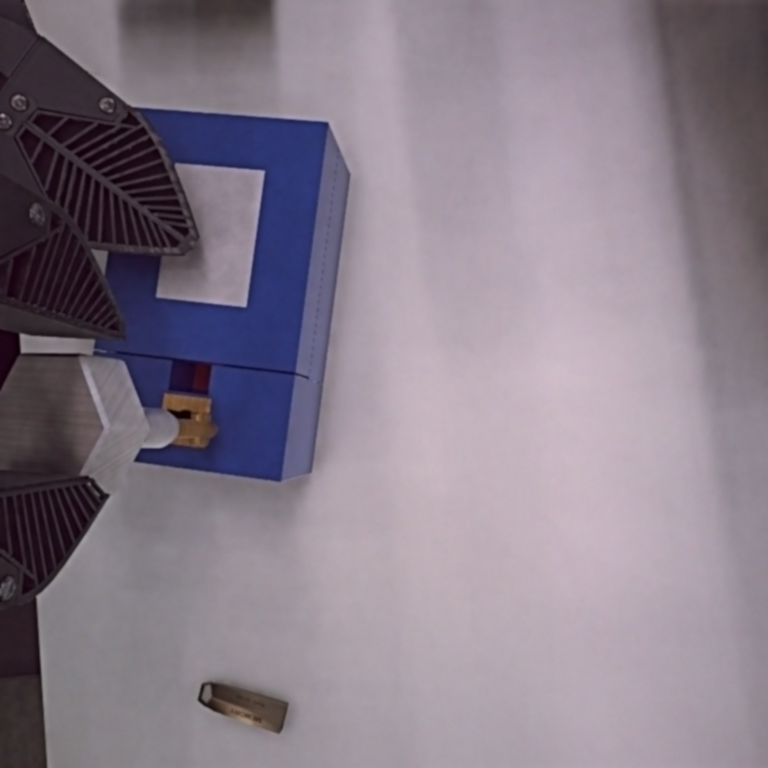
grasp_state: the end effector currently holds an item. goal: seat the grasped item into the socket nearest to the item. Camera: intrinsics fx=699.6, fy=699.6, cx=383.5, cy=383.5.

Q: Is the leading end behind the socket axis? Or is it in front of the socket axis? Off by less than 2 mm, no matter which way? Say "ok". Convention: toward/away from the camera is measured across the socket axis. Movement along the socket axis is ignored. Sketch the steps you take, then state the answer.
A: Leading end at [214, 429], socket at [184, 420]
Gap along the axis ≈ 7.1 mm
Pushed straight in, it lands at [221, 429]
Its miss has a component of 37.8 px toward the viewer
Scale that way ≈ 2.71 px/mm
Offset = 37.8 / 2.71 = 13.9 mm
So: In front
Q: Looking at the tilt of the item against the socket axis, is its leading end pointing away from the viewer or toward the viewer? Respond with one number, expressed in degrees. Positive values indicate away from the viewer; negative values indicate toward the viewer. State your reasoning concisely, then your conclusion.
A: If it were straight, the item would be seen about 20° from end-on
It's seen about 35° from end-on
Its back end leans 35 - 20 = 15° away from the viewer, so its leading end points toward the viewer
So: -15
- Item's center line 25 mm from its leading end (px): [167, 428]
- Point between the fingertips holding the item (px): [77, 425]
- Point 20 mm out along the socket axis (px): [160, 419]
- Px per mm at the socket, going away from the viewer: 2.7
